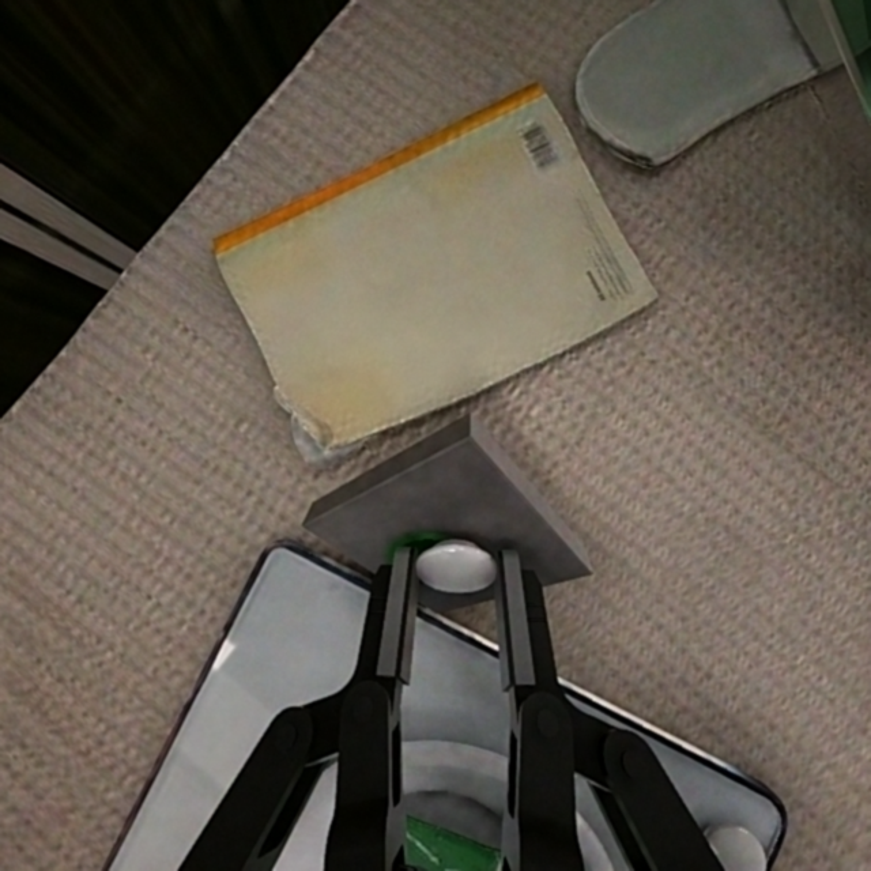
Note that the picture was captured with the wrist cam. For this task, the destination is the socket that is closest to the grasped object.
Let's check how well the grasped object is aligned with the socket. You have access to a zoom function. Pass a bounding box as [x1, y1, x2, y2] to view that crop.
[320, 420, 550, 650]
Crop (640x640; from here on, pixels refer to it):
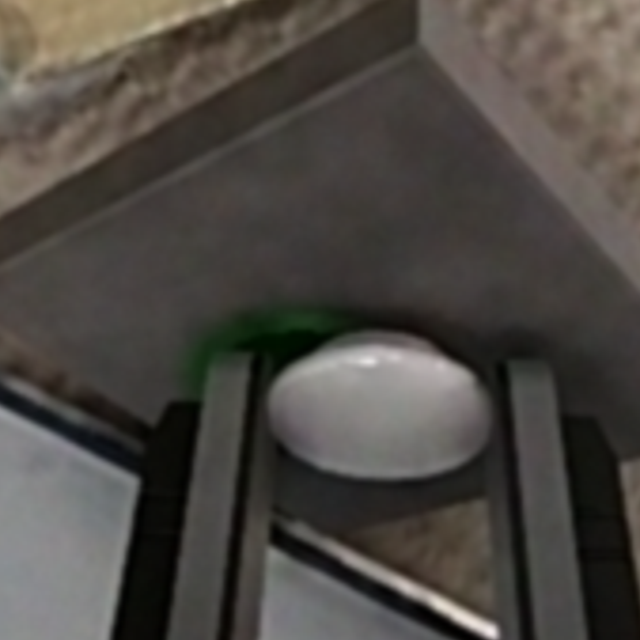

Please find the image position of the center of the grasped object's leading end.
(379, 372)

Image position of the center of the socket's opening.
(317, 392)

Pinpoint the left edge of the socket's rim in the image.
(212, 382)

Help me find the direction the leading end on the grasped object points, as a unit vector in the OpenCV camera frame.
[0.06, -0.63, 0.78]

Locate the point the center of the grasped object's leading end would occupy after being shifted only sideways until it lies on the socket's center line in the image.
(315, 411)

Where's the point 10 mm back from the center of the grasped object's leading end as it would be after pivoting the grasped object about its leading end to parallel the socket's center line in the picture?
(376, 445)

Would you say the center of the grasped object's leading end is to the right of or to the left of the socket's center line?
Right

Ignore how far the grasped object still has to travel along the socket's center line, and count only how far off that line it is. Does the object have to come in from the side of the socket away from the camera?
No

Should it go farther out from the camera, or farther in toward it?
Farther out from the camera, 11.5 mm.
